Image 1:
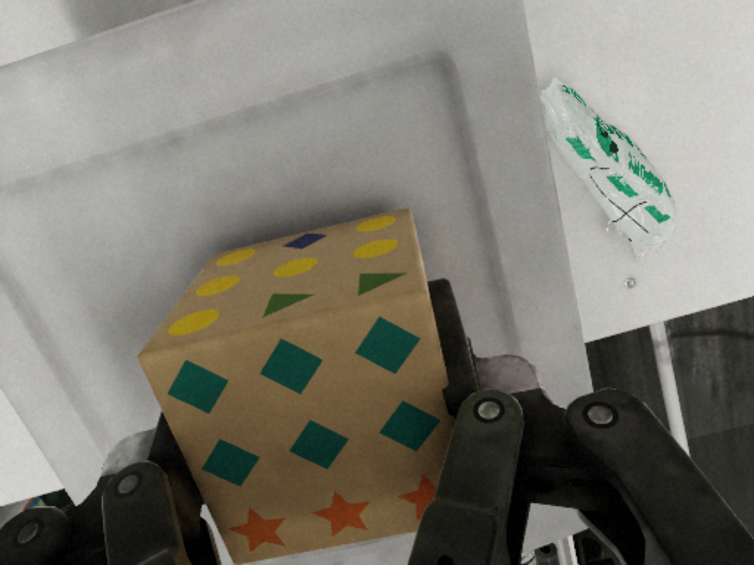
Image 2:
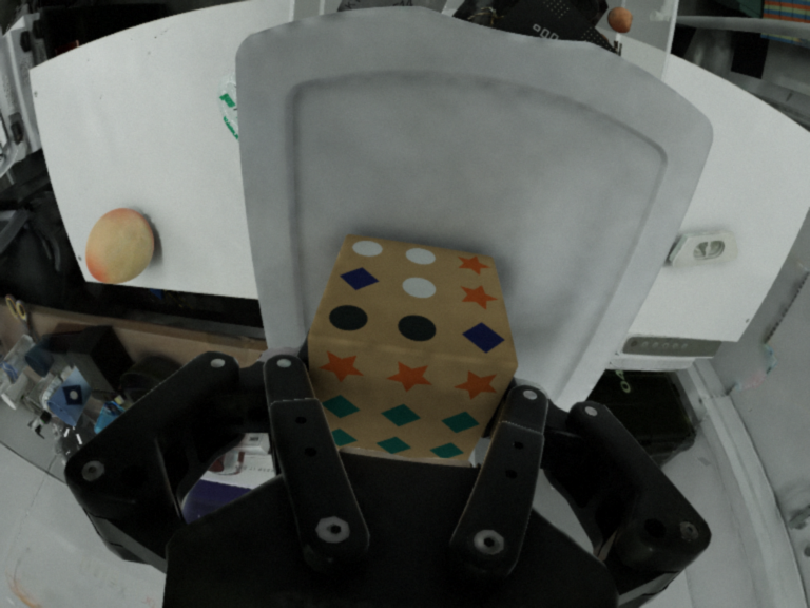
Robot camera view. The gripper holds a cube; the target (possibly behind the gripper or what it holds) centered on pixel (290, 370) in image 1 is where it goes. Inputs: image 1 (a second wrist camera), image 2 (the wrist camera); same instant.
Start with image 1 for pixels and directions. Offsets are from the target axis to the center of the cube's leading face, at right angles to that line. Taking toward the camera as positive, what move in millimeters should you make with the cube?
-21.8 mm
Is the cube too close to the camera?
Yes.
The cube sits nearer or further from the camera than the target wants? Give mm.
Nearer, 21.8 mm.
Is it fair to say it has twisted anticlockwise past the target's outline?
No
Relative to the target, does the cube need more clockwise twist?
No.
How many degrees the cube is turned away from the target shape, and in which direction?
2° clockwise
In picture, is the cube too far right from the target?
Yes
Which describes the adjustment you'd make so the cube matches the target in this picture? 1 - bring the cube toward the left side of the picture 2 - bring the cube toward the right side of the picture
1
